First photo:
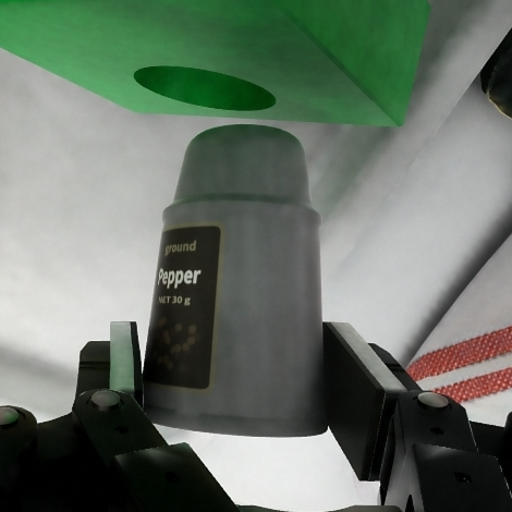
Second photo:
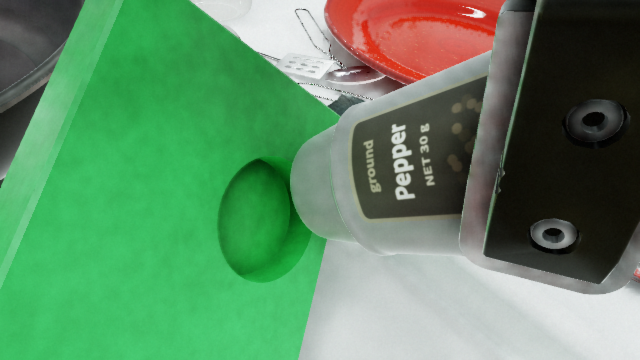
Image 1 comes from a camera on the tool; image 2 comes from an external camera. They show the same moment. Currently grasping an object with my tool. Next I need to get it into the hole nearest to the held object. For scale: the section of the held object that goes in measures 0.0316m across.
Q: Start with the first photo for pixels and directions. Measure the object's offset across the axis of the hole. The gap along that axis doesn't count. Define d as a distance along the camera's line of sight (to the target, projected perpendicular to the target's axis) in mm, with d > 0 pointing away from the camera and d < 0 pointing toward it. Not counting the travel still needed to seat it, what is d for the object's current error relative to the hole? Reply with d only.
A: -1.3
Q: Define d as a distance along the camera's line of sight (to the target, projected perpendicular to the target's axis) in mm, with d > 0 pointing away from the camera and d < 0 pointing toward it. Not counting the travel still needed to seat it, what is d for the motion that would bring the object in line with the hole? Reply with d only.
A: 1.3
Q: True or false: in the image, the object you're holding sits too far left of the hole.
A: False
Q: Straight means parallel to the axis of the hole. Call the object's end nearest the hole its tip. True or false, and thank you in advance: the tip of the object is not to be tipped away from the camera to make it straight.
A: True
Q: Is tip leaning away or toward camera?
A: away
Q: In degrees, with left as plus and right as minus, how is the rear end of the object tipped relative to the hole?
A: -9°
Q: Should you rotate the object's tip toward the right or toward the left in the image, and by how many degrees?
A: Toward the right, 9°
